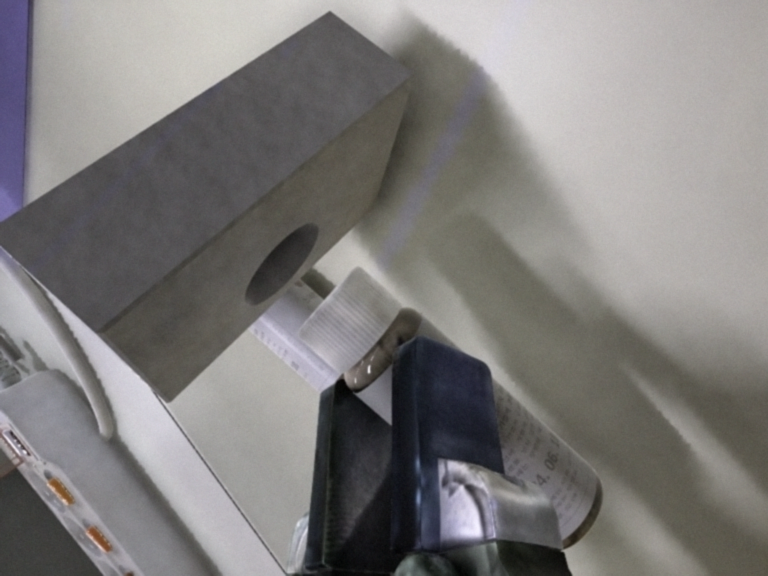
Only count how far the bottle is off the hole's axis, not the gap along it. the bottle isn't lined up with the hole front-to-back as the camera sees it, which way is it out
back, away from the camera
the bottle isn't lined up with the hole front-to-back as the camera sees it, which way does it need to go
forward, toward the camera
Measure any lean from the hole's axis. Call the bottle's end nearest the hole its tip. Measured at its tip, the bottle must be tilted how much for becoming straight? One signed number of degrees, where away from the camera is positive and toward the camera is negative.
+12.8°
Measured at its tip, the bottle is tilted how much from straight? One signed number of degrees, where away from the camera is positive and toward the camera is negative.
-12.8°
